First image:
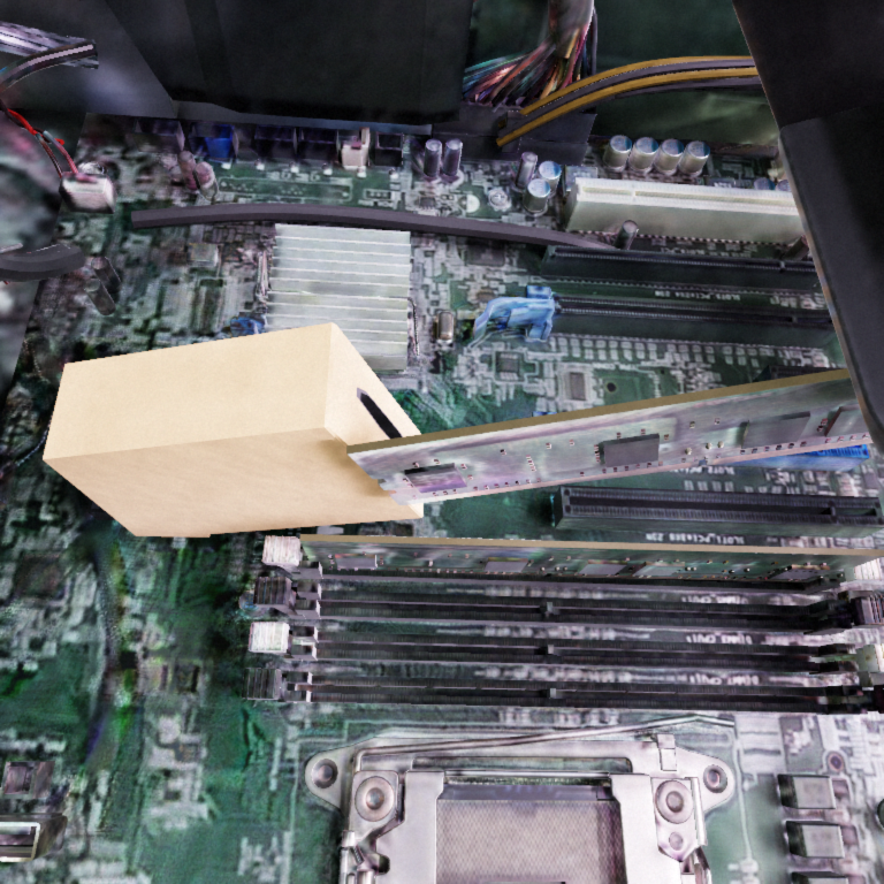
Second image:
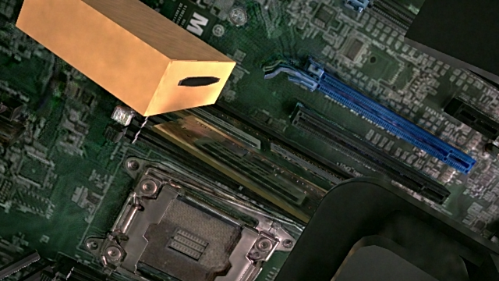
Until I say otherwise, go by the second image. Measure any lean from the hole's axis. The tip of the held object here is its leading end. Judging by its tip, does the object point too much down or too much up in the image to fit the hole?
down
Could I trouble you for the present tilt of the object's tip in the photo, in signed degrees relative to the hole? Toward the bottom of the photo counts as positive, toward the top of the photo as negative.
+4°
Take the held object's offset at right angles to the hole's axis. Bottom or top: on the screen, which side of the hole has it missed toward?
bottom
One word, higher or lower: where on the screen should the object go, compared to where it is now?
higher
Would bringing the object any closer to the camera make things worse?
Yes
